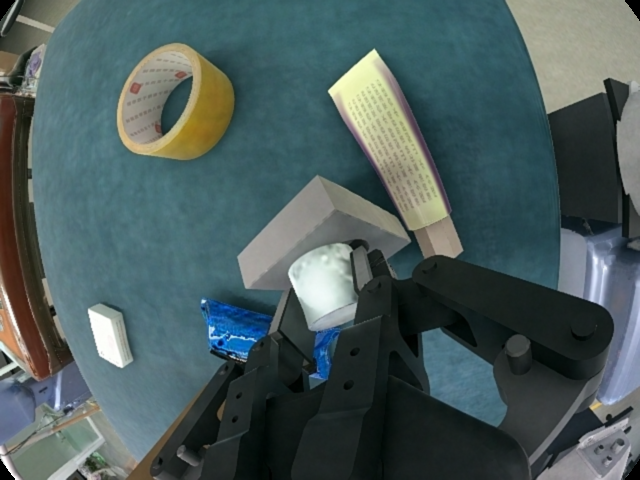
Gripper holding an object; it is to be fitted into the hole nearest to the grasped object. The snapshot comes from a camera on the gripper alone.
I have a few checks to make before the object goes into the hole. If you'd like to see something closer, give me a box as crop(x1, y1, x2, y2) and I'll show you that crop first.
crop(240, 190, 410, 360)
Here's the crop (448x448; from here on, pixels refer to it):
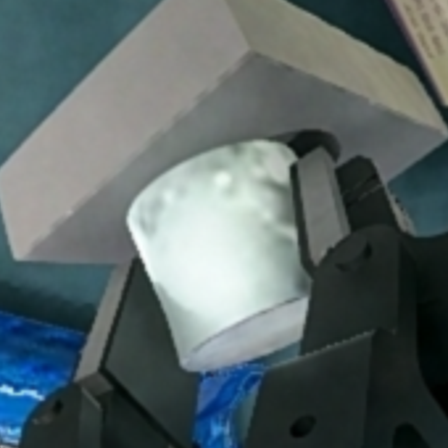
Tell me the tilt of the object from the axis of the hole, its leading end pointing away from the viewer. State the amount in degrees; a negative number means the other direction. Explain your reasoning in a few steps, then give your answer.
If it were straight, the object would be seen about 67° from end-on
It's seen about 66° from end-on
Its tail end leans 67 - 66 = 1° toward the viewer, so its leading end points away from the viewer
Answer: 1
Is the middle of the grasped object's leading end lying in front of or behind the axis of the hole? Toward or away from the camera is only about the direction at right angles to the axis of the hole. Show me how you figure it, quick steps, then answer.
Leading end at (212, 192), hole at (259, 183)
Gap along the axis ≈ 0.3 mm
Pushed straight in, it lands at (212, 191)
Its miss has a component of 11.7 px toward the viewer
Scale that way ≈ 2.01 px/mm
Offset = 11.7 / 2.01 = 5.8 mm
Answer: In front
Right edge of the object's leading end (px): (295, 155)
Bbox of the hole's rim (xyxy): [174, 129, 340, 228]
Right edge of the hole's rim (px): (341, 146)
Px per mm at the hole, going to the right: 5.0
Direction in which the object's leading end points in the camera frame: [-0.36, -0.80, 0.48]
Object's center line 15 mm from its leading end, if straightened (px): (241, 261)
